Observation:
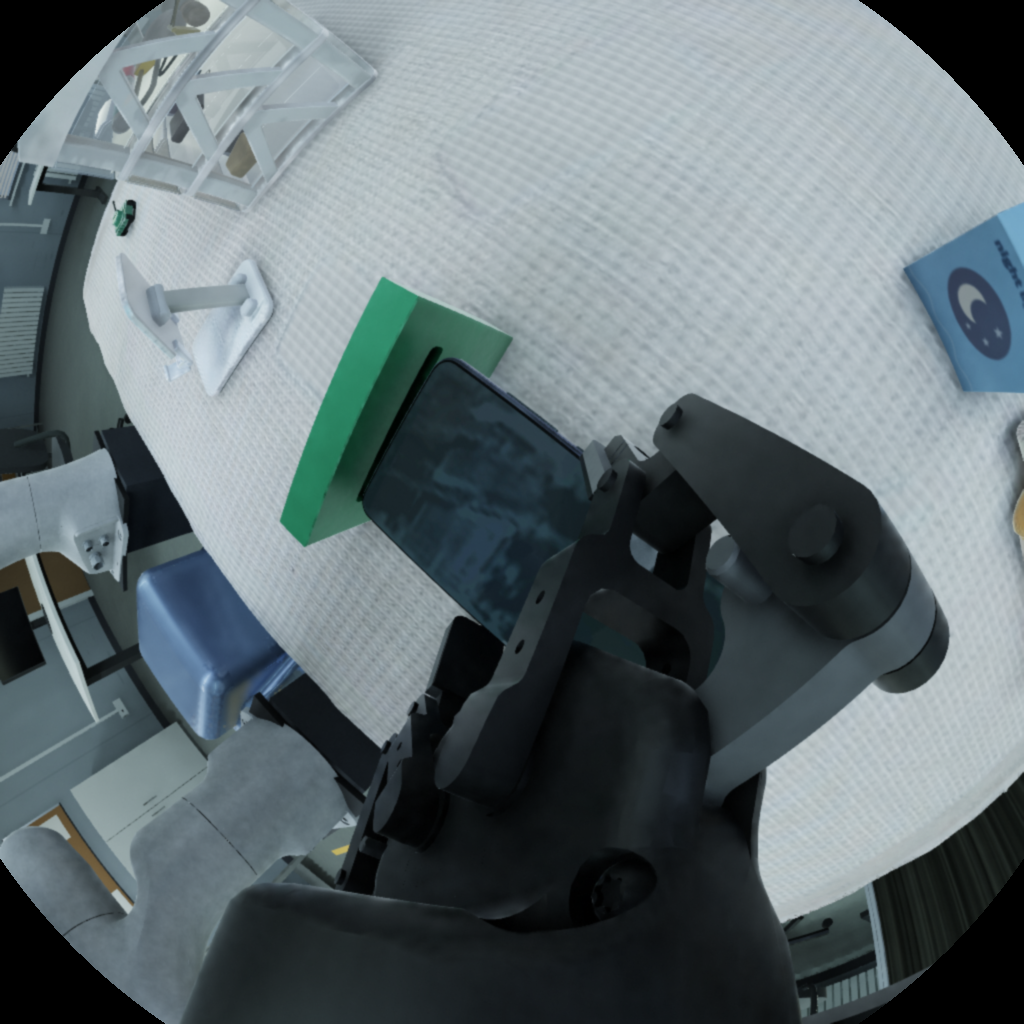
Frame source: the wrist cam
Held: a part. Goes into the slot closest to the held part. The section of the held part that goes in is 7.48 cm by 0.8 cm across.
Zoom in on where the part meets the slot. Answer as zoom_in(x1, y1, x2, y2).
zoom_in(260, 220, 670, 630)
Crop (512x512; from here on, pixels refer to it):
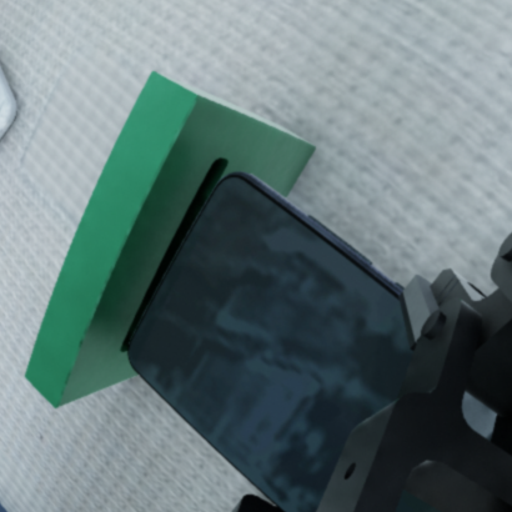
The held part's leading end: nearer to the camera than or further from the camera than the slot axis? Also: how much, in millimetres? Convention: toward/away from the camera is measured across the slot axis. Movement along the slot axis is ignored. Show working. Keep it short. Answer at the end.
Leading end at (172, 264), slot at (169, 260)
Gap along the axis ≈ 5.6 mm
Pushed straight in, it lands at (160, 255)
Its miss has a component of 10.0 px nearer to the camera
Scale that way ≈ 1.44 px/mm
Offset = 10.0 / 1.44 = 6.9 mm
Answer: nearer, 6.9 mm
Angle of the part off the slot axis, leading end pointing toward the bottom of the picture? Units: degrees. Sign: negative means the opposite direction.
-3
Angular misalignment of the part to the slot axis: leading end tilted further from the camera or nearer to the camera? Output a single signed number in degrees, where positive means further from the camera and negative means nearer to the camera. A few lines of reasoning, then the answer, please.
If it were straight, the part would be seen about 63° from end-on
It's seen about 61° from end-on
Its back end leans 63 - 61 = 2° nearer to the camera, so its leading end points further from the camera
Answer: 2
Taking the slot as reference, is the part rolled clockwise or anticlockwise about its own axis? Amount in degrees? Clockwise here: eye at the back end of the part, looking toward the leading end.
0°
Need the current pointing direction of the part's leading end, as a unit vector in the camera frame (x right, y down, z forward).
[-0.75, -0.64, 0.18]
